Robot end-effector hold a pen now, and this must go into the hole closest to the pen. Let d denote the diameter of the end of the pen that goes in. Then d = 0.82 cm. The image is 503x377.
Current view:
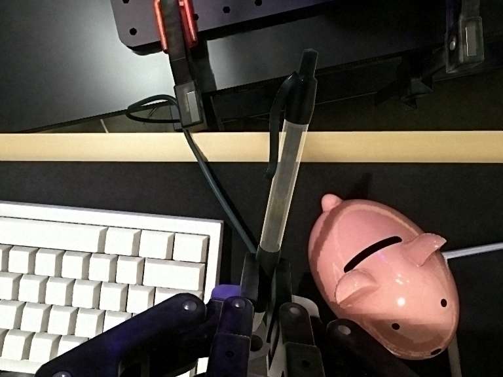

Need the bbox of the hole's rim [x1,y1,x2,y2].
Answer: [244, 334, 263, 351]
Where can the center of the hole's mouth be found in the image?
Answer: (253, 342)
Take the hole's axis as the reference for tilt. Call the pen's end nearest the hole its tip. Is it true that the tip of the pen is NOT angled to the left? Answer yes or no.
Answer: no
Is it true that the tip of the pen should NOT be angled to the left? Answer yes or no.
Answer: yes
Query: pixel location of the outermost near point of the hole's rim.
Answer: (252, 351)
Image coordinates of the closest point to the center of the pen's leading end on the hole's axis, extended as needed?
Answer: (256, 315)
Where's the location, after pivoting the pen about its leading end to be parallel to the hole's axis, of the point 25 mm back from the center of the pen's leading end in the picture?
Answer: (255, 298)
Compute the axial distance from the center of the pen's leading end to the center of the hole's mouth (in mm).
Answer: 25
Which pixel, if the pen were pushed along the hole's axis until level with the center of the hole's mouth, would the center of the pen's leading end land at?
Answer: (250, 355)
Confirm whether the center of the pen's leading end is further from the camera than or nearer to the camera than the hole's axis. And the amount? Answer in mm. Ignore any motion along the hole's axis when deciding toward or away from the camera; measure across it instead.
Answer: 8 mm nearer
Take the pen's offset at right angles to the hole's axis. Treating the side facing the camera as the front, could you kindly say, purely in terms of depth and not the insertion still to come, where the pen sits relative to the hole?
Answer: In front of it
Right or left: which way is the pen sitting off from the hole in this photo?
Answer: left
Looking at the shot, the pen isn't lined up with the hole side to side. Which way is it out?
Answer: Left
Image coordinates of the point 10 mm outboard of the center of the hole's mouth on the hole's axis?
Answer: (254, 332)
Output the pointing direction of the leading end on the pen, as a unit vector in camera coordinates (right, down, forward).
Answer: [-0.15, 0.88, 0.46]
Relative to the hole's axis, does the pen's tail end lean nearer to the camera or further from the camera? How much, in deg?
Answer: 8 degrees further
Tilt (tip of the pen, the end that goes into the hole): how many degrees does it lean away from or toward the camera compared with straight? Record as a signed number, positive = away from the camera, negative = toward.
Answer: -8°
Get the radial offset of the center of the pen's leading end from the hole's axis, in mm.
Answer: 8
